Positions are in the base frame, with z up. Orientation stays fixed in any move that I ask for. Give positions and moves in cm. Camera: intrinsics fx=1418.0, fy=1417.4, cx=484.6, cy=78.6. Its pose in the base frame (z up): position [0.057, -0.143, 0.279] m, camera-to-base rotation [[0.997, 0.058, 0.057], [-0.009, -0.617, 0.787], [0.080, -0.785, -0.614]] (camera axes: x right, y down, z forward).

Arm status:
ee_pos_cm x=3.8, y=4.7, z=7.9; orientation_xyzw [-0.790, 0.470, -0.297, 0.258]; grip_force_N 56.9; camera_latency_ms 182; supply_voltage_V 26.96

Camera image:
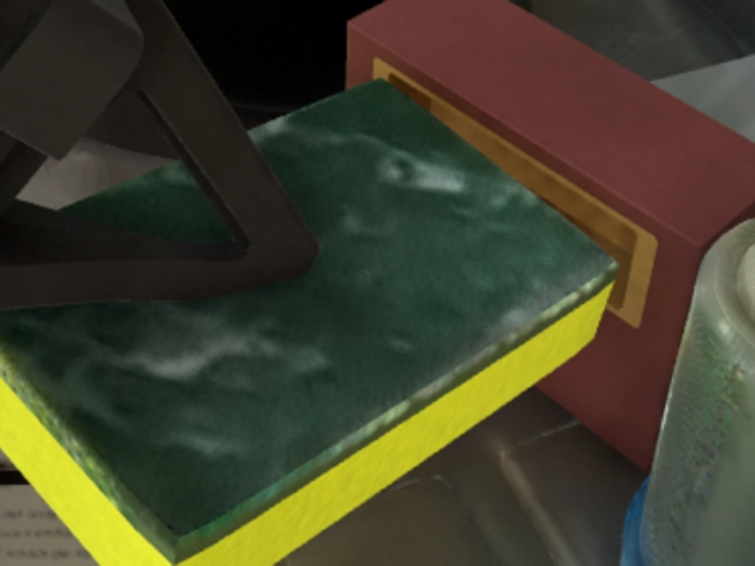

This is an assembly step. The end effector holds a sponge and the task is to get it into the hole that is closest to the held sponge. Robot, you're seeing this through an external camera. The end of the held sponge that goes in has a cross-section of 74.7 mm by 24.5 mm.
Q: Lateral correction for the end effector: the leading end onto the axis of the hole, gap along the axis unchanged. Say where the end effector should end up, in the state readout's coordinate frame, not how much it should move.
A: x=3.4, y=5.1, z=7.2
